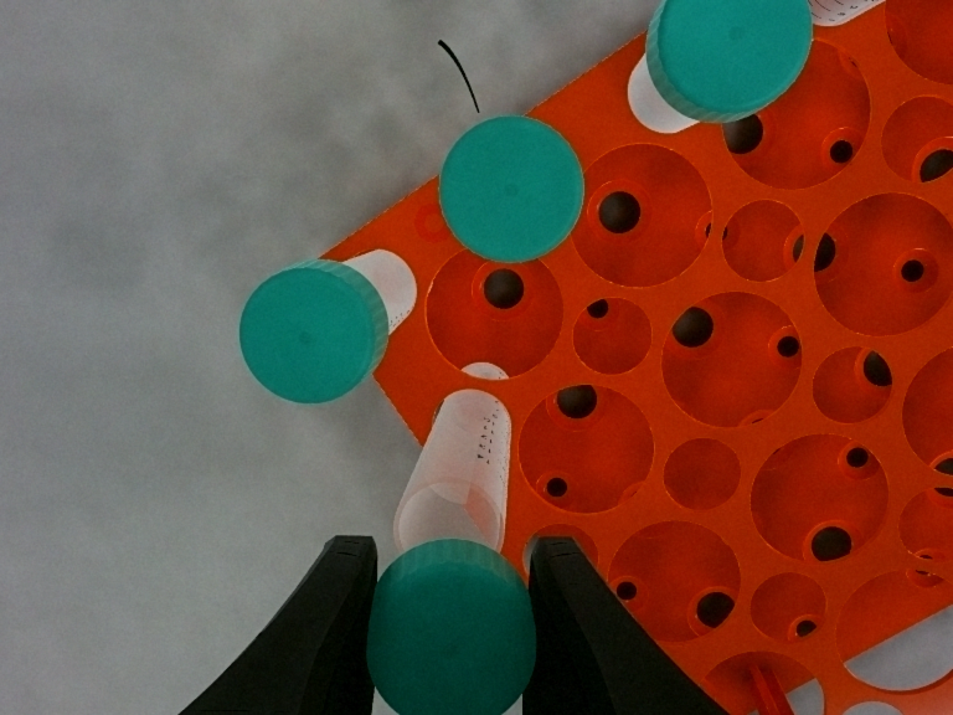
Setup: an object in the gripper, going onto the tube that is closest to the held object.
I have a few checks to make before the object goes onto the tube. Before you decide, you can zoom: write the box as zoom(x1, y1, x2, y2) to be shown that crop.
zoom(320, 395, 640, 715)
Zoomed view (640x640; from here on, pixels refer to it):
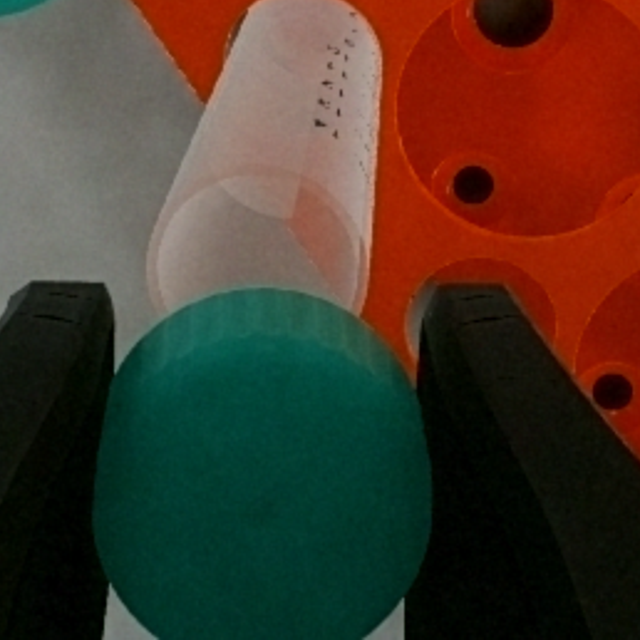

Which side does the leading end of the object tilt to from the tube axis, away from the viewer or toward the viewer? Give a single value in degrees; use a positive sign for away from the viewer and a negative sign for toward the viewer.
9

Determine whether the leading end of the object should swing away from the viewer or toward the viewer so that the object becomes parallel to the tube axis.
Toward

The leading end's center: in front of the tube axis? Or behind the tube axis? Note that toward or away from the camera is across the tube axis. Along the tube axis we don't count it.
Behind

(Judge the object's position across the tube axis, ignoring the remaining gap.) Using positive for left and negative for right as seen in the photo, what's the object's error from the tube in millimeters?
-3.2 mm

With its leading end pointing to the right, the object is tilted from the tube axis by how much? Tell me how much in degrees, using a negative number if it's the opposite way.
-5
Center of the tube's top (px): (256, 272)
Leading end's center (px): (261, 448)
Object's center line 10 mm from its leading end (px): (263, 506)
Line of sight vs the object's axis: 19 degrees
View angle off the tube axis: 22 degrees
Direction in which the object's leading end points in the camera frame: [-0.04, -0.04, 1.00]
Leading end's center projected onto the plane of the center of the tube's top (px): (288, 322)
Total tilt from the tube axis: 10 degrees
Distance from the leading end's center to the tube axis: 4.6 mm
